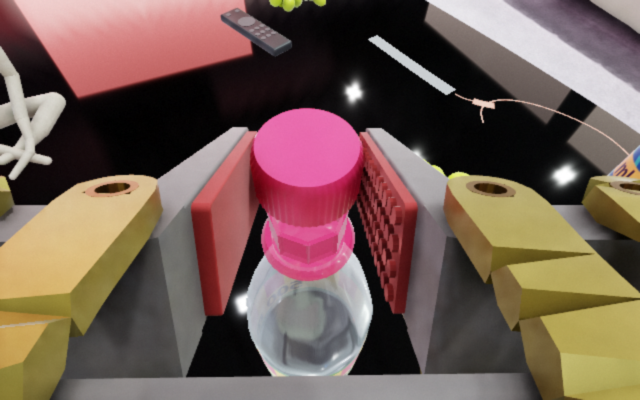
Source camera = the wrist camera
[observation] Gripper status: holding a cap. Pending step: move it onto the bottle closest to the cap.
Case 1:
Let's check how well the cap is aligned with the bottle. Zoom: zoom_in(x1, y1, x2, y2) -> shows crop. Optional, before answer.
zoom_in(210, 120, 400, 310)
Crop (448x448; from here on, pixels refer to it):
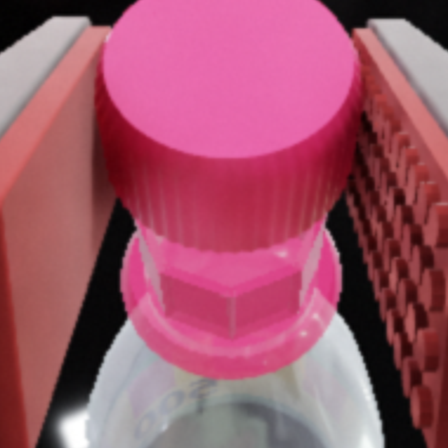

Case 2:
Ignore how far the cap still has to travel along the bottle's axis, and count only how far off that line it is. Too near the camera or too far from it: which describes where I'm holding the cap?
Too far from it.

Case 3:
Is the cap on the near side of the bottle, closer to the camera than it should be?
No

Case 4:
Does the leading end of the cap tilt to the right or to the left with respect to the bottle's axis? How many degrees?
0 deg

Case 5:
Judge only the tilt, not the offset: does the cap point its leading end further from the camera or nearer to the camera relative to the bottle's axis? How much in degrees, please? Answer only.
0 deg

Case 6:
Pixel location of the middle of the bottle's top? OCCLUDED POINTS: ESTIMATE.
(230, 211)

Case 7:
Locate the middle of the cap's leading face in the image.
(229, 147)

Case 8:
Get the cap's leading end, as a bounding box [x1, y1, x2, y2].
[105, 56, 351, 253]

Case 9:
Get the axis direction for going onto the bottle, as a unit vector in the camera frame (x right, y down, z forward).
[-0.02, 0.57, 0.82]

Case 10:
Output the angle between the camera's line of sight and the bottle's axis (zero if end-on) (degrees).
33

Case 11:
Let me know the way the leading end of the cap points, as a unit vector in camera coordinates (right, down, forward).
[-0.03, 0.57, 0.82]

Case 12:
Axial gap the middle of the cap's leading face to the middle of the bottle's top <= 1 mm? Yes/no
No

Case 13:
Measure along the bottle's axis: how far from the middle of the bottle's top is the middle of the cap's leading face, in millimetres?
9 mm

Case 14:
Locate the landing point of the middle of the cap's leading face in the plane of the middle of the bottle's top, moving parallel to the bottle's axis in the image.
(230, 188)

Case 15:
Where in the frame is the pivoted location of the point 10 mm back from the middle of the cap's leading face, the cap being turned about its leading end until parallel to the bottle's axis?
(228, 93)
